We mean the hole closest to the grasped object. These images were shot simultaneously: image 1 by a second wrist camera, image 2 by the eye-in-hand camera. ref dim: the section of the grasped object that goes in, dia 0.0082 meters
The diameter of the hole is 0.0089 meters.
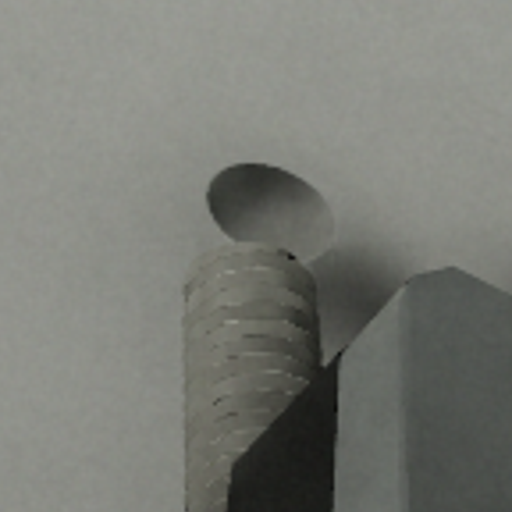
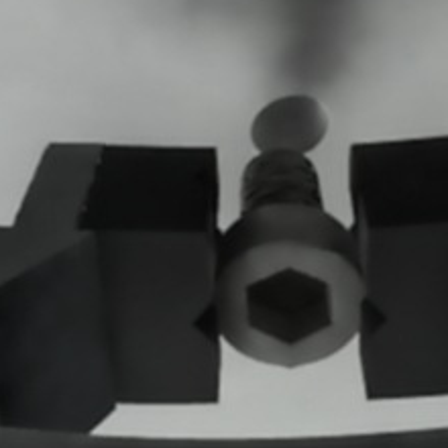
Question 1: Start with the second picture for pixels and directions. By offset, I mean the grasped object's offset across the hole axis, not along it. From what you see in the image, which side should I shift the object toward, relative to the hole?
The right

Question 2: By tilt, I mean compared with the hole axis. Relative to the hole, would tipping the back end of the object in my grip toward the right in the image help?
Yes

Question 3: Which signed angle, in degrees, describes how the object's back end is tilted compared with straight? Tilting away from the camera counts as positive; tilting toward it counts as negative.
-21°

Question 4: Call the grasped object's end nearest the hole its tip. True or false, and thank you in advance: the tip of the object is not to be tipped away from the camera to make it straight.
True
